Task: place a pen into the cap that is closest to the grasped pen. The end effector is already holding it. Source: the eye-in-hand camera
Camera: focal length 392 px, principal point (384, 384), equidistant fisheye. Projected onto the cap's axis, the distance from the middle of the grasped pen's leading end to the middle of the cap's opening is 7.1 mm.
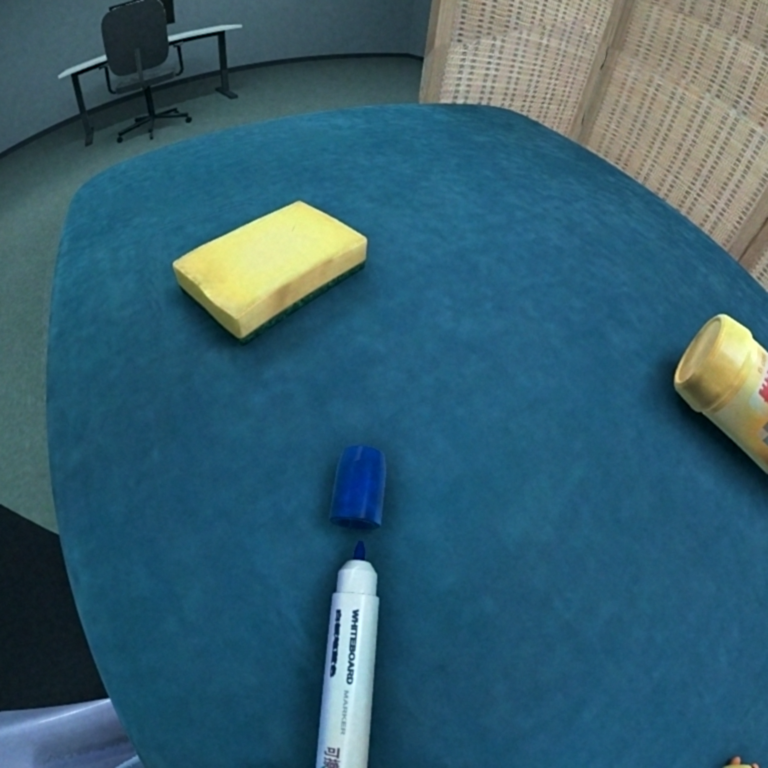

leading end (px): (360, 541)
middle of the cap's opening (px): (354, 524)
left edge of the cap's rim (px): (336, 521)
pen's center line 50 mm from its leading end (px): (348, 681)
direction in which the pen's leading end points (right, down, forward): [0.06, -0.76, 0.65]
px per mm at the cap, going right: 2.7
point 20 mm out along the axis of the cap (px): (347, 576)
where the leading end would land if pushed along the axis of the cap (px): (362, 522)
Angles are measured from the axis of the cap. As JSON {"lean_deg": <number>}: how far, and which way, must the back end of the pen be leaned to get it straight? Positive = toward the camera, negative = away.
{"lean_deg": -6}
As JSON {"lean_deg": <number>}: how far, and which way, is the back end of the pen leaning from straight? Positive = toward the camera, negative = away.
{"lean_deg": 6}
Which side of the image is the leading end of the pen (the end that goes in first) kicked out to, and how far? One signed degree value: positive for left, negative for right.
2°
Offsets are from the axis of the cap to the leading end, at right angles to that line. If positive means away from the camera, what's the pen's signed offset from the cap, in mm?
-4.3 mm
